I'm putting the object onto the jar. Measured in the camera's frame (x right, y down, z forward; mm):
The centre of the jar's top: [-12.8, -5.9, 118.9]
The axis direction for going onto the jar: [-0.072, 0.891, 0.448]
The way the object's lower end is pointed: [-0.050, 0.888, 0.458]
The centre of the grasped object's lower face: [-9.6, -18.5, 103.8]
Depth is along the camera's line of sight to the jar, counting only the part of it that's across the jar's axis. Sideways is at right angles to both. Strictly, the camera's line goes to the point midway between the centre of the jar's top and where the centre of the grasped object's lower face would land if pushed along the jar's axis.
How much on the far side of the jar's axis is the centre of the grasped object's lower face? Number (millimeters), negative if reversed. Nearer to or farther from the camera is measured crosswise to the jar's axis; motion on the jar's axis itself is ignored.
-8.0
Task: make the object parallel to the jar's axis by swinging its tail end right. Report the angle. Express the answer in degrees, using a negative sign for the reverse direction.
1
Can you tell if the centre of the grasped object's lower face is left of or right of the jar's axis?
right
